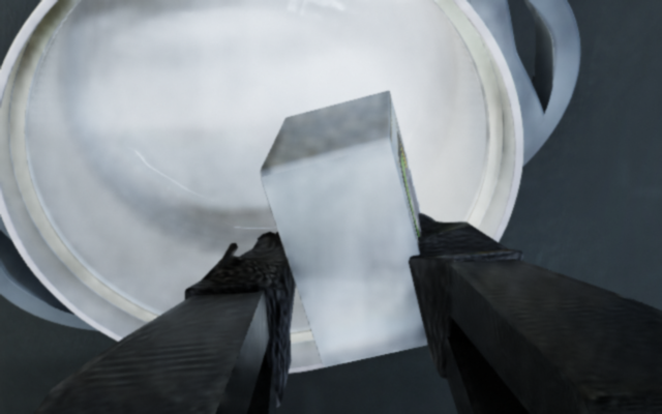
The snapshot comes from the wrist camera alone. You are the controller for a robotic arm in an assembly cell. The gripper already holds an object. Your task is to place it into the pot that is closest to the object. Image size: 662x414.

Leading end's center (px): [362, 187]
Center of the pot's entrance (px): [265, 187]
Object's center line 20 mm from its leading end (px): [358, 224]
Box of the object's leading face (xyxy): [287, 88, 432, 277]
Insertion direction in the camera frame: [-0.08, -0.56, 0.83]
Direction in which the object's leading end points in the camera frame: [0.07, -0.37, 0.93]
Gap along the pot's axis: 8.3 mm
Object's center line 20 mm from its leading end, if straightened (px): [374, 243]
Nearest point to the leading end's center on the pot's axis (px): [265, 208]
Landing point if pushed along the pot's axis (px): [357, 167]
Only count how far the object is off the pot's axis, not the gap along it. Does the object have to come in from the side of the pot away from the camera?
No
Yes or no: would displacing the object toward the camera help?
No
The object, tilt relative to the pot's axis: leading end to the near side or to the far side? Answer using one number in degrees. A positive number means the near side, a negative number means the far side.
-13.2
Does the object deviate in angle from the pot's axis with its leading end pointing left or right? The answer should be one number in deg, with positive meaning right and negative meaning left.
+7.6
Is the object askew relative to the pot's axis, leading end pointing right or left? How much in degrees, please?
7.6° right
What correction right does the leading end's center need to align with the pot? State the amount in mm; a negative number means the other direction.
-21.0
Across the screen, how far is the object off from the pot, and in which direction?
21.0 mm to the right
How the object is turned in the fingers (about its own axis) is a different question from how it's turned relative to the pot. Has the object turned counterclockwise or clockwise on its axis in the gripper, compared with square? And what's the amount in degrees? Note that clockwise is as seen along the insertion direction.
12.0° counterclockwise
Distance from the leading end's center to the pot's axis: 21.1 mm
